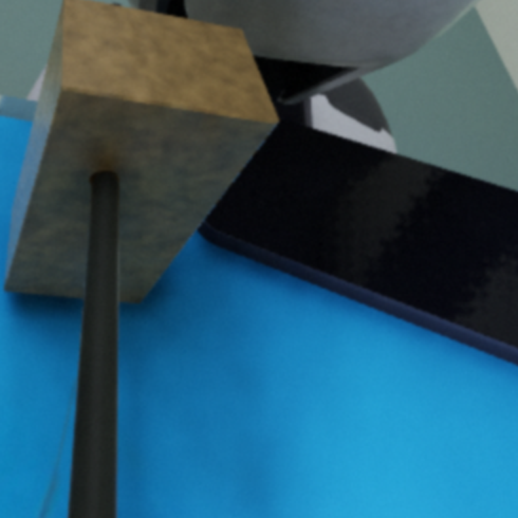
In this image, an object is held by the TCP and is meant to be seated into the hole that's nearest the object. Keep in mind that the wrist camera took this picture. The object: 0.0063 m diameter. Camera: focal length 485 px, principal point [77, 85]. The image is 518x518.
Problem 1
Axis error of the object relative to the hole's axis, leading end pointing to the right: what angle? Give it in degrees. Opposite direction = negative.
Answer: 4
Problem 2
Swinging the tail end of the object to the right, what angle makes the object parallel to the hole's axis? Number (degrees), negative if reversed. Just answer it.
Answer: 4
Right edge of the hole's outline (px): [119, 179]
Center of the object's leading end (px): [105, 176]
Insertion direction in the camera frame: [-0.01, -0.69, 0.72]
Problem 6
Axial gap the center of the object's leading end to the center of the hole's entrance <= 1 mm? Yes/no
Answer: Yes
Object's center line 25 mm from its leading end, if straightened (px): [111, 281]
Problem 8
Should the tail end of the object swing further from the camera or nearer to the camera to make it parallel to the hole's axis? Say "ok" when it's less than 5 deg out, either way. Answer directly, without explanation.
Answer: Further
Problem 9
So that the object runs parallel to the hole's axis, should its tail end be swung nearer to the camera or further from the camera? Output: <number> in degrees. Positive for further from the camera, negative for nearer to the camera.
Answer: 10
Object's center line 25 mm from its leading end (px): [102, 268]
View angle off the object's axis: 44 deg
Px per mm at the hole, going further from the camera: 2.5
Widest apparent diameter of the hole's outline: 30 px
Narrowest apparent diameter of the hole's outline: 18 px
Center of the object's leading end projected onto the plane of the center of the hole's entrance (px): [105, 174]
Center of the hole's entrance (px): [104, 180]
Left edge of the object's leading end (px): [94, 176]
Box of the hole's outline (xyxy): [88, 170, 119, 188]
